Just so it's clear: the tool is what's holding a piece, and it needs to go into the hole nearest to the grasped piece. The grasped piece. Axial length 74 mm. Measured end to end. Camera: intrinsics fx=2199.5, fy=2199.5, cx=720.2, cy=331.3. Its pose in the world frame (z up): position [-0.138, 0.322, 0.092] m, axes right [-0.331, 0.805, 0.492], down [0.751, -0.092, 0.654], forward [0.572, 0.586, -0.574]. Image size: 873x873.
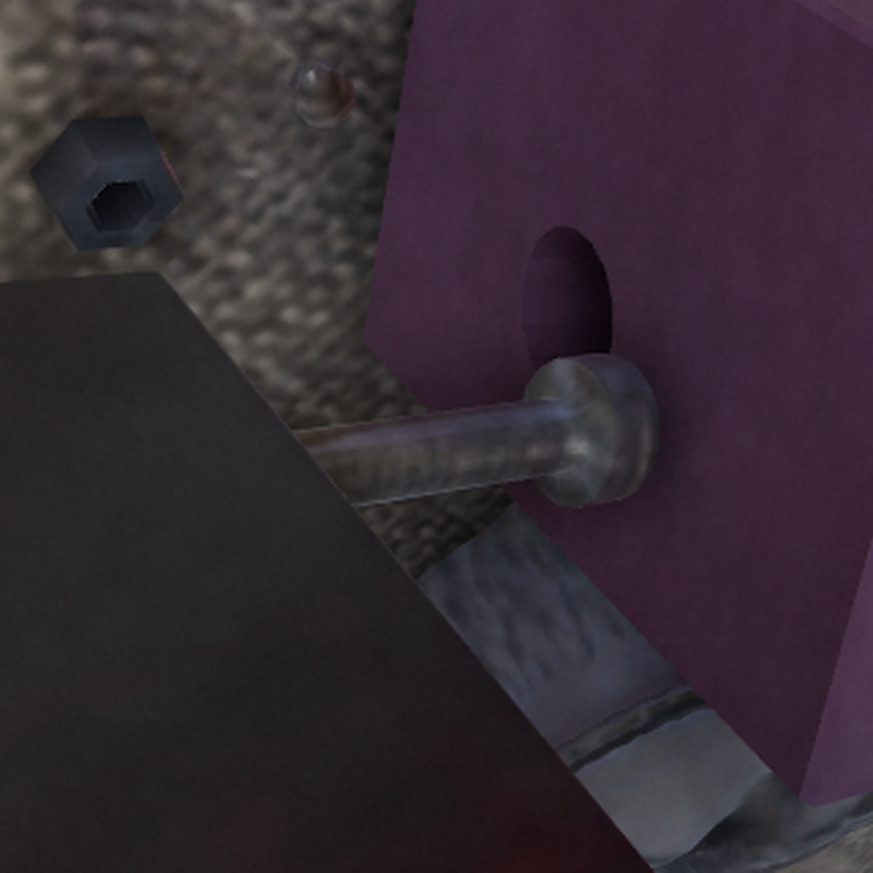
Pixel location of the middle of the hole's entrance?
[566, 314]
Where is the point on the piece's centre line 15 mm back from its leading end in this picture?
[367, 463]
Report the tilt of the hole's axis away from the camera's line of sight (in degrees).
58°
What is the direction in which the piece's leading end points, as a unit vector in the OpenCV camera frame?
[0.71, -0.08, 0.70]
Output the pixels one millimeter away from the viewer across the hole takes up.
10.6
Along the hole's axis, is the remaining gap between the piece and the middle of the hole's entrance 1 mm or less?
yes
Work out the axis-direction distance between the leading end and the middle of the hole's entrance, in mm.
0.6 mm
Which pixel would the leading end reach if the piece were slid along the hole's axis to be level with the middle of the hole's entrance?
[634, 423]
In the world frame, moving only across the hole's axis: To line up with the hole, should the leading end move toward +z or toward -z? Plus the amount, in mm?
-z, 7.5 mm
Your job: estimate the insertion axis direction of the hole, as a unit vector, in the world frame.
[0.00, 1.00, 0.00]
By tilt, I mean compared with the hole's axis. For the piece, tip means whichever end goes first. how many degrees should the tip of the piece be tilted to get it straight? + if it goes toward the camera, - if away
+8°
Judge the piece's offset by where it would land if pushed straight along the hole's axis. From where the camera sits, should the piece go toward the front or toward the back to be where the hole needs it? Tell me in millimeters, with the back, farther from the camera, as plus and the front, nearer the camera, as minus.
+4.9 mm
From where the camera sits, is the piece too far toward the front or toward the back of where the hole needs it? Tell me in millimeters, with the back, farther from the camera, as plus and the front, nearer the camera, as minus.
-4.9 mm
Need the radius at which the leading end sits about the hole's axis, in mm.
7.6 mm
